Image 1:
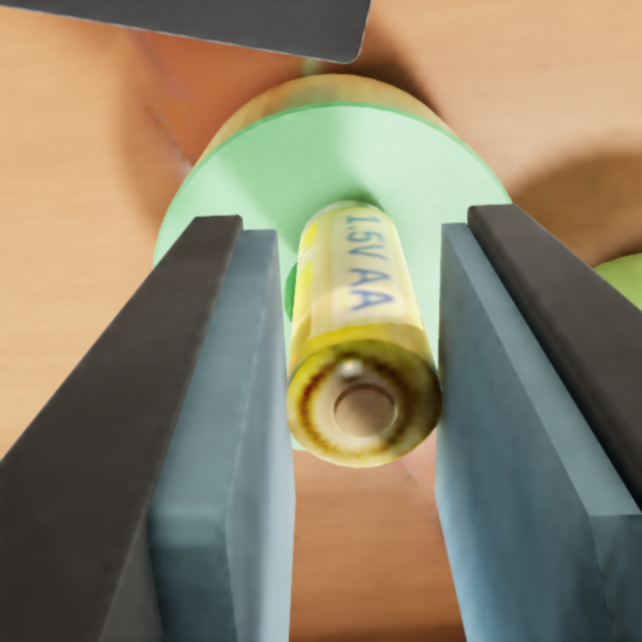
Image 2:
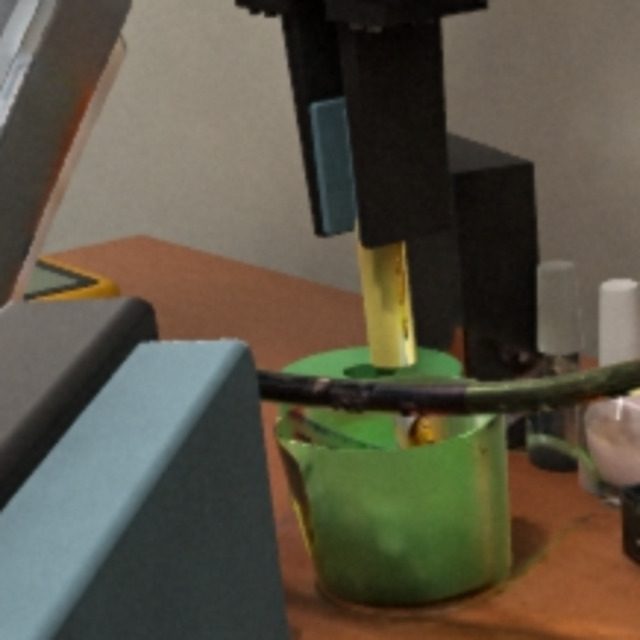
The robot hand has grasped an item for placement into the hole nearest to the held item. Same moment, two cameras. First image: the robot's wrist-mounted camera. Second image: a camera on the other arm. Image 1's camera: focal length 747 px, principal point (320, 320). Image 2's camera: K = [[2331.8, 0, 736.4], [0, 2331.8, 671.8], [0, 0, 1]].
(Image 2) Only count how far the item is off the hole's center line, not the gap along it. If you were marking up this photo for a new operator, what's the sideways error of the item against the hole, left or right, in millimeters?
Right, 7.4 mm
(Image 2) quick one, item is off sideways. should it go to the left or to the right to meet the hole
to the left
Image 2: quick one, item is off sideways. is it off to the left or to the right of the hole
to the right
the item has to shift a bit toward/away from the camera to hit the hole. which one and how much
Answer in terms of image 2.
toward, 3.4 mm
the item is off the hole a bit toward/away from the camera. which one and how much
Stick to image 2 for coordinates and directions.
away, 3.4 mm
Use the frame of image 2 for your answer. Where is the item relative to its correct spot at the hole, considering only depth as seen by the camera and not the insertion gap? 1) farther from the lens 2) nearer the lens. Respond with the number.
1
